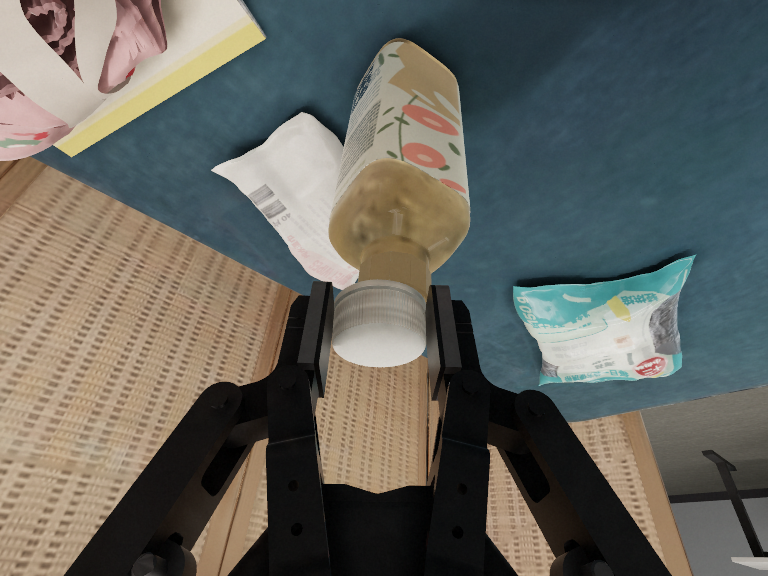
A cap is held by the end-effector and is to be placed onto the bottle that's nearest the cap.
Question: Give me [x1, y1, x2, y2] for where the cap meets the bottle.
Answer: [290, 210, 480, 400]
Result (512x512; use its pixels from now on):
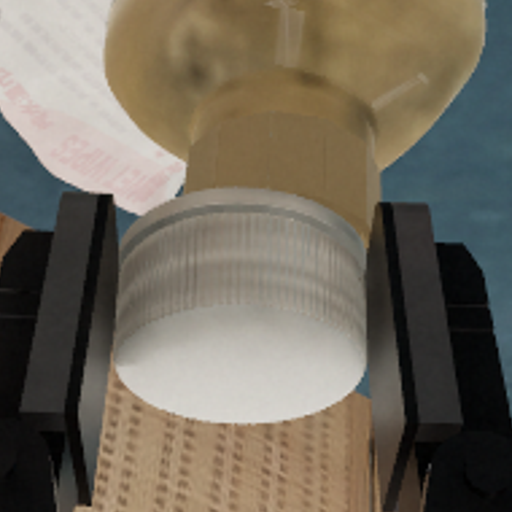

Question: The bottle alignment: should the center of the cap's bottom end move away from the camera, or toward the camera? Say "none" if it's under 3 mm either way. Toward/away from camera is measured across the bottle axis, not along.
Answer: none

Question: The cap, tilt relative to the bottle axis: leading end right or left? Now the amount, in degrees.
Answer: Left, 3.0 deg

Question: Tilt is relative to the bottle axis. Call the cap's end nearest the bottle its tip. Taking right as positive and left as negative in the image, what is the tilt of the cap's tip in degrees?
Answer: -3.0°

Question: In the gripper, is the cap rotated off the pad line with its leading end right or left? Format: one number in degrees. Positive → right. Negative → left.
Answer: -0.1

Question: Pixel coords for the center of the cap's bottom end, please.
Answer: (241, 262)

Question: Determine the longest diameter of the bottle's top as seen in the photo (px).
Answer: 205 px

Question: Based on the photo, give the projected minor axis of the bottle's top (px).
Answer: 116 px

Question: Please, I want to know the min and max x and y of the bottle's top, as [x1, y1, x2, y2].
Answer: [175, 190, 379, 306]

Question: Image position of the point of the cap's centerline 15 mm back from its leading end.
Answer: (240, 348)

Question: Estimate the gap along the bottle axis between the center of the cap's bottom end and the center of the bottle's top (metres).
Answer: 0.0037 m

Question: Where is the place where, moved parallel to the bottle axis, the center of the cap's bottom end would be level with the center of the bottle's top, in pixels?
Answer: (243, 242)

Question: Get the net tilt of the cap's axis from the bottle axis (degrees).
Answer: 3.0 deg
